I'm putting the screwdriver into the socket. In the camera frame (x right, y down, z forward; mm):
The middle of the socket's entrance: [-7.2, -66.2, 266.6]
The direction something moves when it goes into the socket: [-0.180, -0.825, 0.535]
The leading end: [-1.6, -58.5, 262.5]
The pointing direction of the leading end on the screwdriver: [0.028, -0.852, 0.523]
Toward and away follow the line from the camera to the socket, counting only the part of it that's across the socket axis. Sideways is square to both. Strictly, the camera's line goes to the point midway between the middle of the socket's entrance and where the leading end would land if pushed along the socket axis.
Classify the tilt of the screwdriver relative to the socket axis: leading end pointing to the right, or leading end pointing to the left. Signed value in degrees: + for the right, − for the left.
12.0
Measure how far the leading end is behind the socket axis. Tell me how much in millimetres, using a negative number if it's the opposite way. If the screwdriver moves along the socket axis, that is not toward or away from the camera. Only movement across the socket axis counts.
1
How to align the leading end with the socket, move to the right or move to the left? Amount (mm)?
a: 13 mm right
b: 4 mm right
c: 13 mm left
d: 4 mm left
d
